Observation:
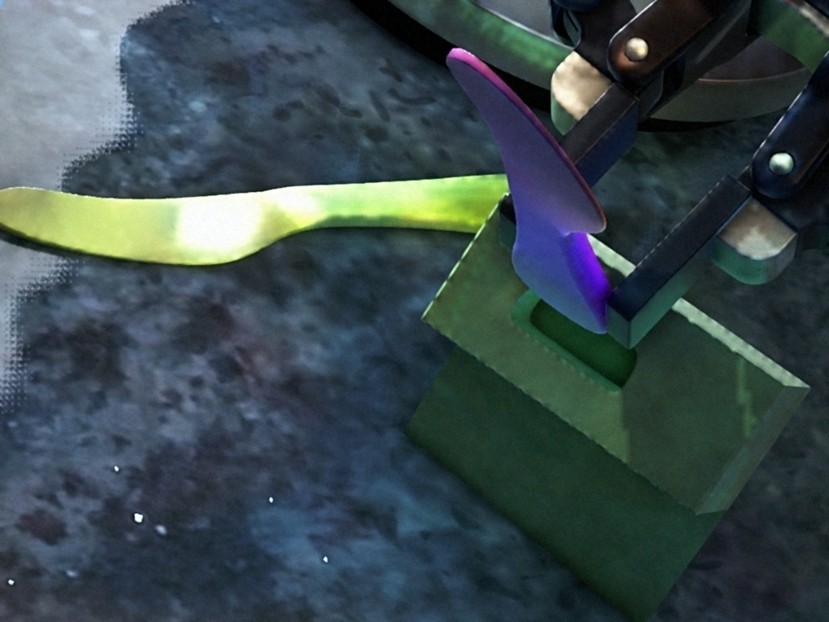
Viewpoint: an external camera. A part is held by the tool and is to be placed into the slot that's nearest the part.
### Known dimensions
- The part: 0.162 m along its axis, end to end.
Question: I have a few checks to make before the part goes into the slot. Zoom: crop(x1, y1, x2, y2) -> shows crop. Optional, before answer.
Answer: crop(370, 160, 680, 470)
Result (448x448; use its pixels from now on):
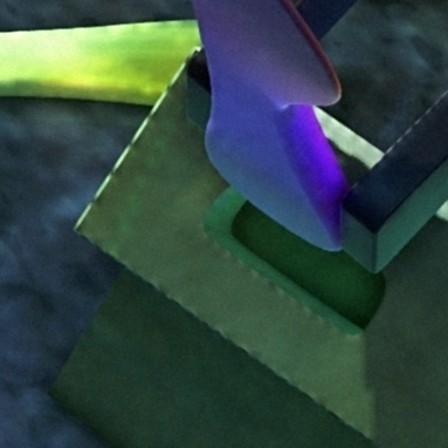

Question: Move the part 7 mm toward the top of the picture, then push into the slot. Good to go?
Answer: No. That move goes the wrong way. Tilt the part's tail end 9° to the left and 10° toward the bottom of the picture, pivoting on its leading end. Shift the part 7 mm toward the bottom of the picture. Then slide it straight in.
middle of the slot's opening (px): (300, 248)
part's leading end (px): (291, 199)
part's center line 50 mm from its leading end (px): (270, 119)

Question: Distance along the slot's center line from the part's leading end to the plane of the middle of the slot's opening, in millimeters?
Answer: Can't tell exactly from nearly end-on: probably 0 to 24 mm. A look from the side would settle it.
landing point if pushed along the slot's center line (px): (298, 201)
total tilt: 13°
